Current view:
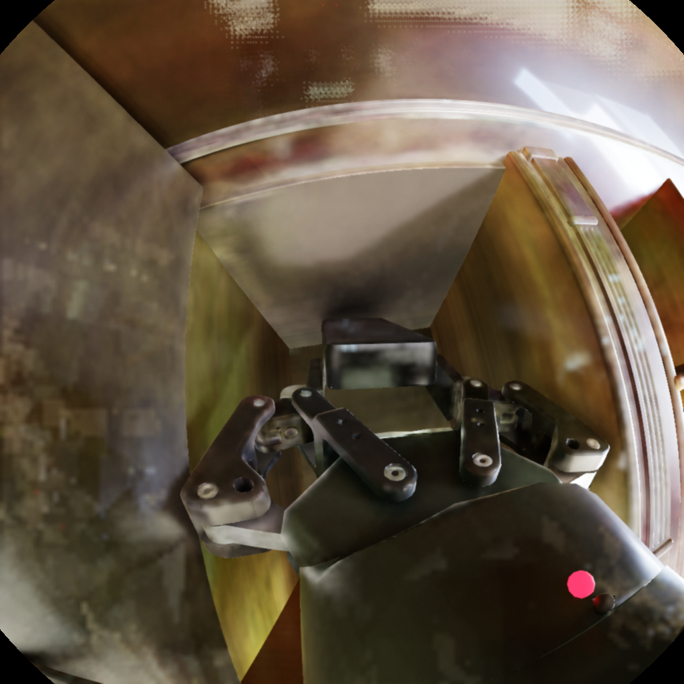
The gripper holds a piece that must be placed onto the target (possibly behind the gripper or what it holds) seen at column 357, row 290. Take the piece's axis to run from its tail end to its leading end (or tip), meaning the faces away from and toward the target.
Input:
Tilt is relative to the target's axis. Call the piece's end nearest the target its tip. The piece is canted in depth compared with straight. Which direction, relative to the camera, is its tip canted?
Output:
Toward the camera
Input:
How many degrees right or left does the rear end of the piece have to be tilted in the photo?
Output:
9° right.
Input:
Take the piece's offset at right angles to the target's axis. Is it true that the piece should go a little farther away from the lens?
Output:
Yes
